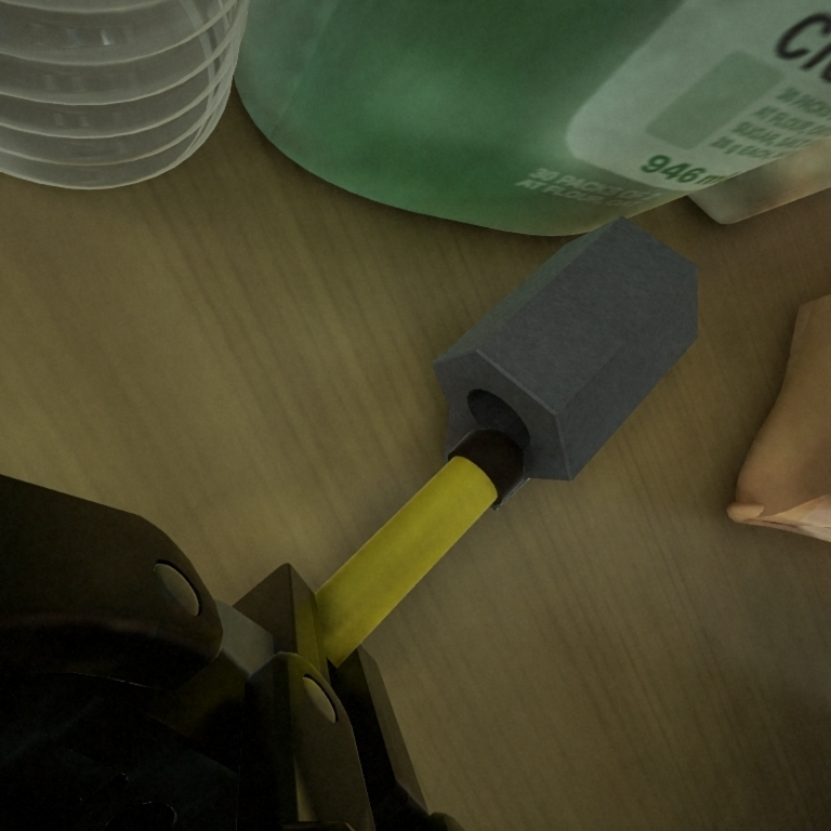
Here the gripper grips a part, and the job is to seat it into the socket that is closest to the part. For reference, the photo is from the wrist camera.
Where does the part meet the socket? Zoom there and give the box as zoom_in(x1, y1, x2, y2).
zoom_in(250, 300, 570, 620)
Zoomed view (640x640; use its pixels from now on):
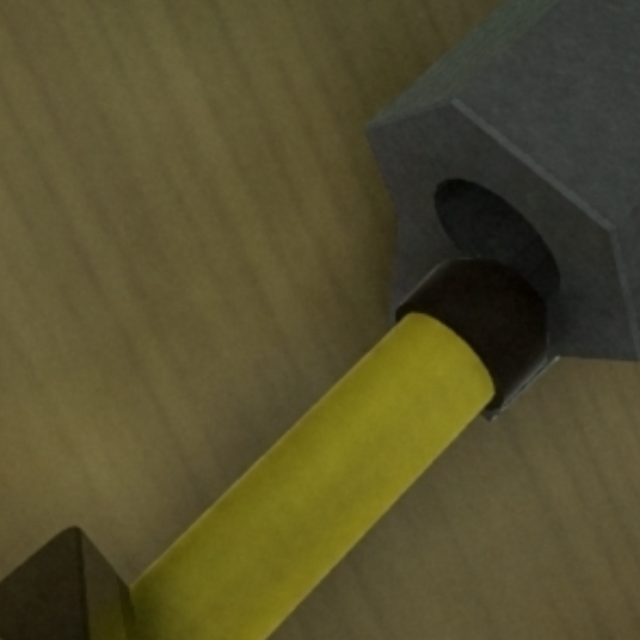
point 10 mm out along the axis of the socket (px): [426, 310]
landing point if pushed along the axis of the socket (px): [517, 286]
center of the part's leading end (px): [508, 295]
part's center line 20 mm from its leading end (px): [370, 436]
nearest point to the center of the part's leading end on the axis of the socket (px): [486, 250]
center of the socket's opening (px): [495, 241]
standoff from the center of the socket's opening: 1.3 mm
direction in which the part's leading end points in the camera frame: [0.69, -0.62, 0.37]
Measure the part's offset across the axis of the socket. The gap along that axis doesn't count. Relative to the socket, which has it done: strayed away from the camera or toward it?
away
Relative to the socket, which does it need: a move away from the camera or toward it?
toward
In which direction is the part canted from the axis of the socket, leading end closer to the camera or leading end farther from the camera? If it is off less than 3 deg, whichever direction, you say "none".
none
